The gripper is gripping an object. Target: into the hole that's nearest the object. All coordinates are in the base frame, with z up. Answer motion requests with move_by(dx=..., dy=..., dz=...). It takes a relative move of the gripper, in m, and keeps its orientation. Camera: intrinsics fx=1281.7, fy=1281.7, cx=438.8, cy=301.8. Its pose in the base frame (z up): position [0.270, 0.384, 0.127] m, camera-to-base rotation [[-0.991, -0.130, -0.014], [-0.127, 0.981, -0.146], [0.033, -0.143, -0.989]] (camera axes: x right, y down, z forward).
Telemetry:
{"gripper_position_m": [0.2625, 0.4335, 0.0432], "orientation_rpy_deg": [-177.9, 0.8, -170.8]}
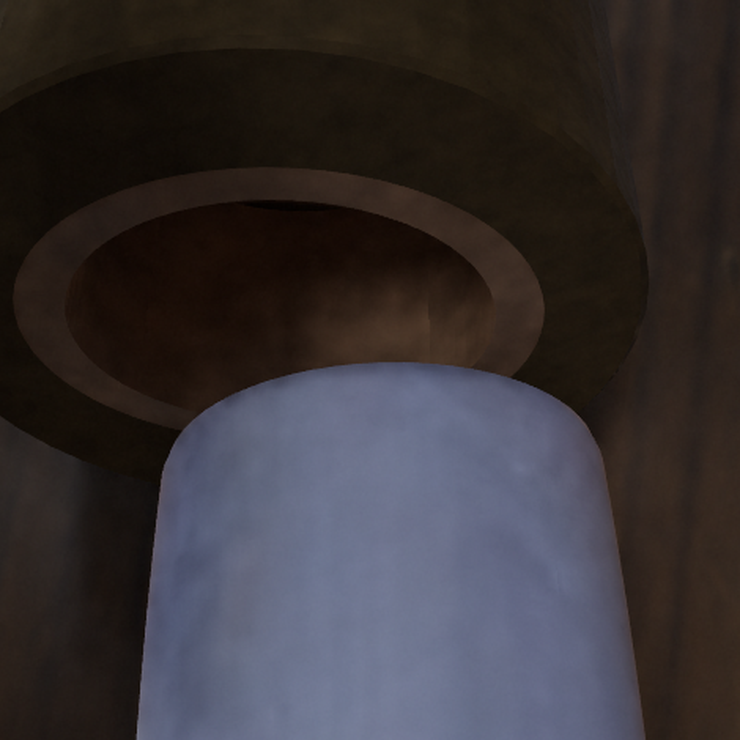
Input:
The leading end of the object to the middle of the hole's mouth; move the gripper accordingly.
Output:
move_by(dx=0.0101, dy=-0.0107, dz=-0.0030)

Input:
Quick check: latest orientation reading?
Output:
[-177.9, 0.8, -170.8]
